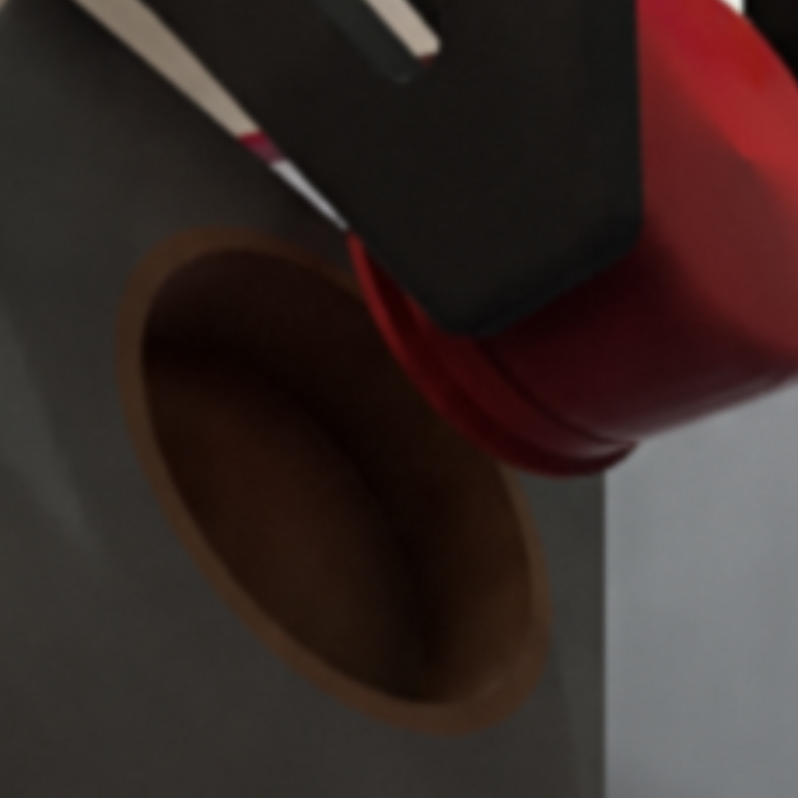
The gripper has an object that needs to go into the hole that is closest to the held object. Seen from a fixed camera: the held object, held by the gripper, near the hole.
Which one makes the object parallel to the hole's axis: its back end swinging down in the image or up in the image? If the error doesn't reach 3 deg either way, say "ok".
Up

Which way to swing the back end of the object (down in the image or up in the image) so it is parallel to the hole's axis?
Up

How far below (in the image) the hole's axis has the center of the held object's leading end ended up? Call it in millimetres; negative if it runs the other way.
-4.6

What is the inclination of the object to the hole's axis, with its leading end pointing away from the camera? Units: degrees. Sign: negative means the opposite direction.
11

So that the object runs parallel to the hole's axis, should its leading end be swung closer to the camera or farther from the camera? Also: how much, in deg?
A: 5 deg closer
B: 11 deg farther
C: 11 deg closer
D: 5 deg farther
C

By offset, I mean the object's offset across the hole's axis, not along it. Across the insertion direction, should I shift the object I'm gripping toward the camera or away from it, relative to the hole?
I should shift it toward the camera.
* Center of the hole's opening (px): (350, 463)
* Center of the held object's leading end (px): (502, 266)
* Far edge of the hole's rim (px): (446, 384)
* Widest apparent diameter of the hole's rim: 528 px
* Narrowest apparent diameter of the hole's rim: 286 px
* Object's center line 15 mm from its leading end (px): (668, 184)
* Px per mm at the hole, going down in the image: 13.5
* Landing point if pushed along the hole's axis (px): (351, 386)
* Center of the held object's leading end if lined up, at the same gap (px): (509, 342)
